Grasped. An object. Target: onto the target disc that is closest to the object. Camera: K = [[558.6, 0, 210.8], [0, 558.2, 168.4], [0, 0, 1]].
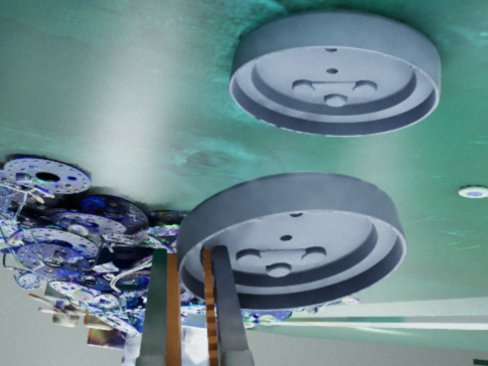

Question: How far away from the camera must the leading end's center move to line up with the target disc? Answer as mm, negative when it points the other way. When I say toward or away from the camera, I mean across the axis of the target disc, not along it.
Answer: 0
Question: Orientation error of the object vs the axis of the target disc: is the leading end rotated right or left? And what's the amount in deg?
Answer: 14° left
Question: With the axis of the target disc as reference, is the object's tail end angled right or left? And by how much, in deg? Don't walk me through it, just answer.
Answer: 14° right
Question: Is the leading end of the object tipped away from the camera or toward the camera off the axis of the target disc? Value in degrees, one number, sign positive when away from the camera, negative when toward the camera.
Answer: 17
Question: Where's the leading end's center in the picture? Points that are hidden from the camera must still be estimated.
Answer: (284, 227)
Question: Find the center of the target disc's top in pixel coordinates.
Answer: (329, 99)
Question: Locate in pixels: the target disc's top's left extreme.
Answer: (228, 91)
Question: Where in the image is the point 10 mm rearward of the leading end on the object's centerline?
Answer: (289, 258)
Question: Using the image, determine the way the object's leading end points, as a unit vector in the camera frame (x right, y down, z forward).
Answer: [-0.07, -0.82, 0.57]
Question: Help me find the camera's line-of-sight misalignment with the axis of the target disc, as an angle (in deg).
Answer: 65
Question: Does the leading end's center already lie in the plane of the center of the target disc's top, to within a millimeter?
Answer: No
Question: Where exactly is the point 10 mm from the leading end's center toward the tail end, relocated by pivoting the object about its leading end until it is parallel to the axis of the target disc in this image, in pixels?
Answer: (280, 261)
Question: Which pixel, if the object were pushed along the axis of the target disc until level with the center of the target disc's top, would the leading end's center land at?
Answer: (298, 97)
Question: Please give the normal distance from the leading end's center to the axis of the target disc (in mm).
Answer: 10
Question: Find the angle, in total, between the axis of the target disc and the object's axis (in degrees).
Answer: 22
